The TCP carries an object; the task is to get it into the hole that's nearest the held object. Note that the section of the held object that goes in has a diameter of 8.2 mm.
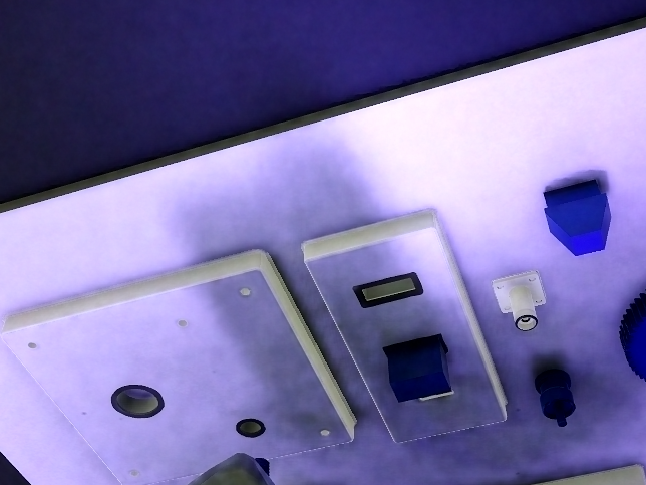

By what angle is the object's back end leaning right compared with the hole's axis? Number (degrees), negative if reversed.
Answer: 2
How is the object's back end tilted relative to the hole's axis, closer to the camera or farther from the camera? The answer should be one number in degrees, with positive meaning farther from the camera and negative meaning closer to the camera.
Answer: 4
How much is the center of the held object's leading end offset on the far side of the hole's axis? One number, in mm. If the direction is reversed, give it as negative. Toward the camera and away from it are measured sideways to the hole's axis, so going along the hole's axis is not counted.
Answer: -2.3
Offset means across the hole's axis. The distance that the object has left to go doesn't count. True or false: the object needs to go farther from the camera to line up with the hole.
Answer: True
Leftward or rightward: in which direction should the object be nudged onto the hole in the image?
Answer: Leftward
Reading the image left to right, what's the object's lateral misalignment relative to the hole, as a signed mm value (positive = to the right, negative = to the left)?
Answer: +4.7 mm
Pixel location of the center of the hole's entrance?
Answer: (250, 427)
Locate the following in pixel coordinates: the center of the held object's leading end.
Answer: (259, 462)
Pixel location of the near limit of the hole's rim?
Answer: (250, 421)
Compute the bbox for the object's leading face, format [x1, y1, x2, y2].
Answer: [249, 457, 269, 467]
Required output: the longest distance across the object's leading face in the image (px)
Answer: 20
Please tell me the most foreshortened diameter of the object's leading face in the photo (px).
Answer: 11
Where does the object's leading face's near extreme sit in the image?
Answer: (259, 457)
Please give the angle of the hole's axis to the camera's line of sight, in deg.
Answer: 54
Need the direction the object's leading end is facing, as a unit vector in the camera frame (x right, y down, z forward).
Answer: [-0.03, -0.65, 0.76]
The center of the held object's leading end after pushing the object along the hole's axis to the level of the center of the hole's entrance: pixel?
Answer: (261, 425)
